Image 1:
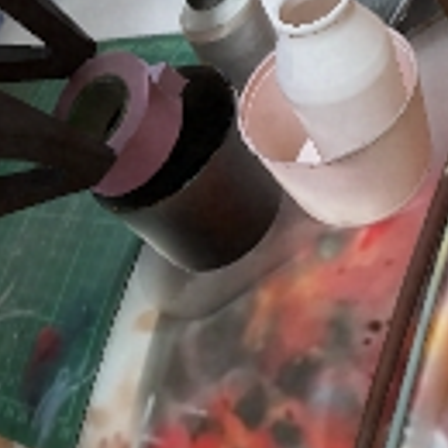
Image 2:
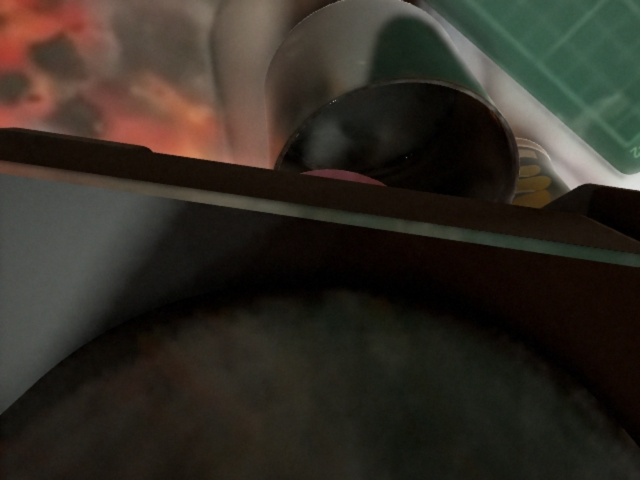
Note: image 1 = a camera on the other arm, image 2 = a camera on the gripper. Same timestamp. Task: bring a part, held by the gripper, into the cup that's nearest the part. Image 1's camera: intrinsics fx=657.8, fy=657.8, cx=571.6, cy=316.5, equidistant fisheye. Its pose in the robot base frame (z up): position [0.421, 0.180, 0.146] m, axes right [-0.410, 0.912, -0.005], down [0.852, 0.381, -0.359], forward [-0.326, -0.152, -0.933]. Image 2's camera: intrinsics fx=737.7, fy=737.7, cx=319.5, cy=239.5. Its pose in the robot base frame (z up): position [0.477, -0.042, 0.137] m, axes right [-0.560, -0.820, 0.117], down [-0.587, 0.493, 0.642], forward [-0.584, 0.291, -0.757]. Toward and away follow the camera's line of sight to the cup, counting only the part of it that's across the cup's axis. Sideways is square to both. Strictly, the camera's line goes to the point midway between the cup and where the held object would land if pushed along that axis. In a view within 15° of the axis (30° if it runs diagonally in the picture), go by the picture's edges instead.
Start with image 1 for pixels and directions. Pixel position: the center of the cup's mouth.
(156, 132)
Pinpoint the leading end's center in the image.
(129, 132)
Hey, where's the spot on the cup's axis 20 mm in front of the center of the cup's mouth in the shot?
(129, 99)
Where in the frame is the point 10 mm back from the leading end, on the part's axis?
(111, 121)
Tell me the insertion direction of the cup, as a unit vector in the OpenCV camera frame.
[0.01, 0.36, 0.93]
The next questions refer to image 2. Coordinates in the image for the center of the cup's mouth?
(395, 192)
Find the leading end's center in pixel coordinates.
(337, 248)
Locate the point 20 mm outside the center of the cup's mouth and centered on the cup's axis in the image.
(412, 243)
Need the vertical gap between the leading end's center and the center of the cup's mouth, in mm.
21.7
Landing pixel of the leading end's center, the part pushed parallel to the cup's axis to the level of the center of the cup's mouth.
(325, 193)
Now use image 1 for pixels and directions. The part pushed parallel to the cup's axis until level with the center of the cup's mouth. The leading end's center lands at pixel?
(161, 169)
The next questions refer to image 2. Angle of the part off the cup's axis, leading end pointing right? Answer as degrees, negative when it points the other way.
9.7
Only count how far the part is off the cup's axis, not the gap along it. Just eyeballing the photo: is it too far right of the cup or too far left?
It's too far left.
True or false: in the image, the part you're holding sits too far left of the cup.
True
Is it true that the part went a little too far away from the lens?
No
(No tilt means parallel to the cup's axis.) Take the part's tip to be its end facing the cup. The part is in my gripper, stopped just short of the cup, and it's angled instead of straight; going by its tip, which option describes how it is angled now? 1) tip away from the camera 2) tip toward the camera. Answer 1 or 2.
1
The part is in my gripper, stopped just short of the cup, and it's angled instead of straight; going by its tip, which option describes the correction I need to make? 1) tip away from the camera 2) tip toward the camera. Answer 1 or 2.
2
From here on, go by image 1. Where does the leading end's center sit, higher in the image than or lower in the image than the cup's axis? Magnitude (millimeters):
7.1 mm lower
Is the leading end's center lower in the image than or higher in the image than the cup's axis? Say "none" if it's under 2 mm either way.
Lower
